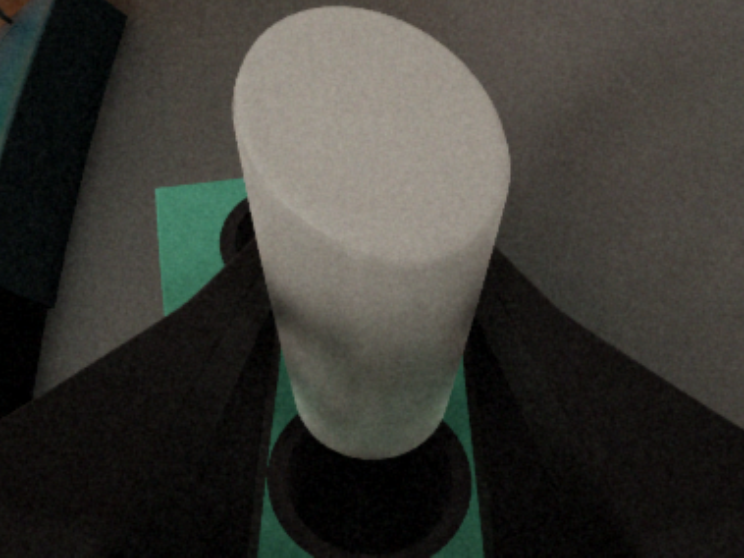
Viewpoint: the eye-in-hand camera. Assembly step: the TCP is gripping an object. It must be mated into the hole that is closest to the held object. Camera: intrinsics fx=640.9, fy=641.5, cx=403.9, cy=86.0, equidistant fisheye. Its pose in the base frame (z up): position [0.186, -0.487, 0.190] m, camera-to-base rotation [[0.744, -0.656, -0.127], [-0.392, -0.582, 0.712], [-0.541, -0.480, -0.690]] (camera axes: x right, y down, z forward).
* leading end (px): [371, 389]
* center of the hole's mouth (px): [370, 477]
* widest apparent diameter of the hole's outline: 166 px
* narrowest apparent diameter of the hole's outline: 147 px
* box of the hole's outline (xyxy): [286, 406, 452, 554]
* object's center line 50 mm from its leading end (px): [374, 272]
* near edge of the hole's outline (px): [356, 553]
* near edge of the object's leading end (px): [358, 460]
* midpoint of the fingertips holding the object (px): [373, 257]
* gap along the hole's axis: 3.3 mm
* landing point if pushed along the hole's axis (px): [370, 396]
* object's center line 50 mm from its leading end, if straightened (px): [393, 255]
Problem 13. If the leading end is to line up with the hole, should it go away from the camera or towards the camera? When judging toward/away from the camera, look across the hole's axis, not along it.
towards
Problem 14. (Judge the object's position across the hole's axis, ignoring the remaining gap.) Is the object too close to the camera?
No.
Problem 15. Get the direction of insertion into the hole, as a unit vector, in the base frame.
[-0.68, 0.00, -0.73]
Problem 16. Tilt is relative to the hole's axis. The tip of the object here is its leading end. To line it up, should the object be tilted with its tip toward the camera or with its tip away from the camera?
Tilt it 5° with its tip toward the camera.
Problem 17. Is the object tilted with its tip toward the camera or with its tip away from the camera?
It's tilted 5° with its tip away from the camera.
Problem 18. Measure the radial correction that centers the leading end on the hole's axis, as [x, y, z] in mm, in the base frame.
[-5.4, -18.7, 5.0]
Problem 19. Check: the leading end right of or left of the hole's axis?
left
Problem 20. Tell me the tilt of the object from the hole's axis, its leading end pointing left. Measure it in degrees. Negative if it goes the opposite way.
-3
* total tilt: 5 degrees
